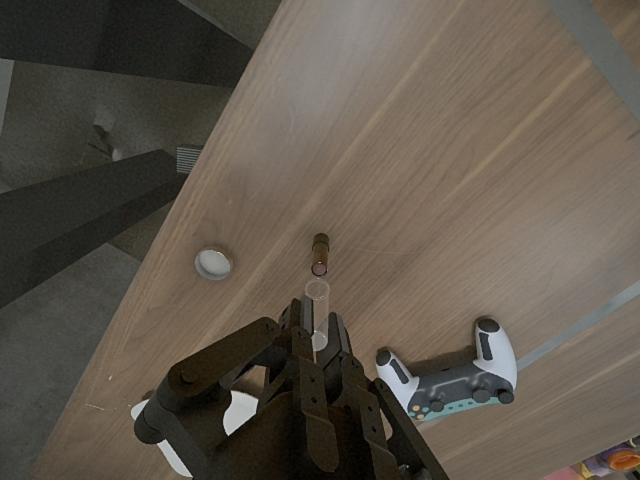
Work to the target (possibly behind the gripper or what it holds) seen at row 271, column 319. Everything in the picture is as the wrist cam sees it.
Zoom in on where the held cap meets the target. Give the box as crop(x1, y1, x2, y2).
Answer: crop(270, 250, 370, 350)
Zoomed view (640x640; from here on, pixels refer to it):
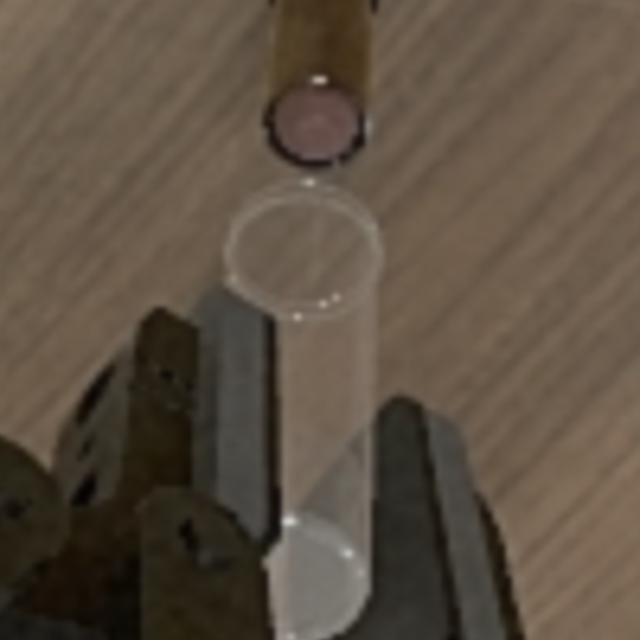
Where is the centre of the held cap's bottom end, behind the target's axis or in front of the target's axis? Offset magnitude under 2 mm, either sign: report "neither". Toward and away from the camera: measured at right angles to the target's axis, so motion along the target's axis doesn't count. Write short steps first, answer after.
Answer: Leading end at (304, 244), target at (314, 138)
Gap along the axis ≈ 33.8 mm
Pushed straight on, it lands at (315, 95)
Its miss has a component of 43.7 px toward the viewer
Scale that way ≈ 6.25 px/mm
Offset = 43.7 / 6.25 = 7.0 mm
Final answer: In front
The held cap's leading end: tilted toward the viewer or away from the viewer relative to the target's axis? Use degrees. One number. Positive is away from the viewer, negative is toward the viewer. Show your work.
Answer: Leading end at (304, 244)
50 mm back along its center line: (278, 564)
If it were straight, that would be at (282, 562)
The difference has a component of 1.6 px away from the viewer
At about 7.91 px/mm, that's 1.6 / 7.91 = 0.2 mm
Its back end leans asin(0.2 / 50) = 0° that way
Final answer: 0
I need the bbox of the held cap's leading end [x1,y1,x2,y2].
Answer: [228, 180, 380, 305]
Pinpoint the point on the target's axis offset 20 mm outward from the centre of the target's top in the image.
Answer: (308, 224)
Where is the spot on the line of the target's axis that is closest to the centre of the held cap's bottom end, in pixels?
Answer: (304, 291)
